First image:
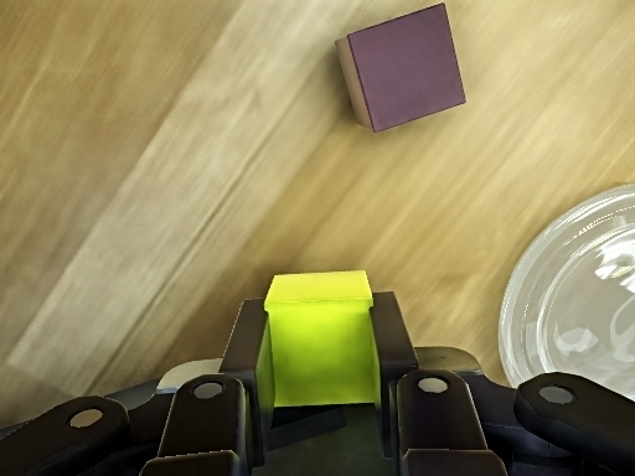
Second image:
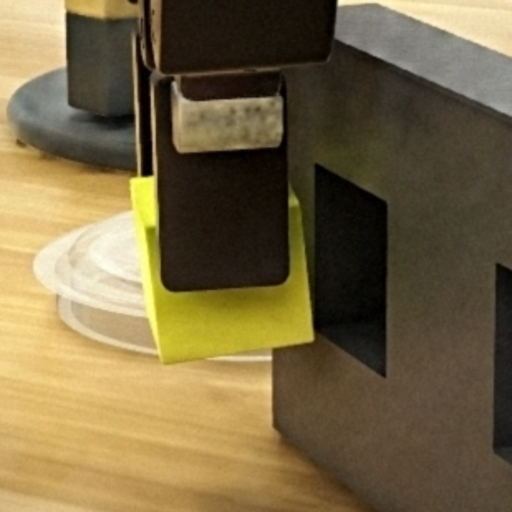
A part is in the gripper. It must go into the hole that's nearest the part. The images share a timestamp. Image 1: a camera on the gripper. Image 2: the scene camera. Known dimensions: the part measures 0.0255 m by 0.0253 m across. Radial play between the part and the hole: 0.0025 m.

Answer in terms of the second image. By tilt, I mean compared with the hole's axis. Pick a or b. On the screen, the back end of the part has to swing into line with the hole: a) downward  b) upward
b
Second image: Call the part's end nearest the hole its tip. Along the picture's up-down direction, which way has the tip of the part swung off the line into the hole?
Upward
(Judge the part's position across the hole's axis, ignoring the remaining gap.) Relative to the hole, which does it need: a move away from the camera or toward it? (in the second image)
toward
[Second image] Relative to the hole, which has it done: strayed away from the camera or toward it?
away
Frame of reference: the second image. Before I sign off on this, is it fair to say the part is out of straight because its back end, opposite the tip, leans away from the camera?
Yes
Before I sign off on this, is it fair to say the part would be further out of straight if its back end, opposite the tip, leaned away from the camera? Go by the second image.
Yes
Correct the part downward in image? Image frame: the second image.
Yes
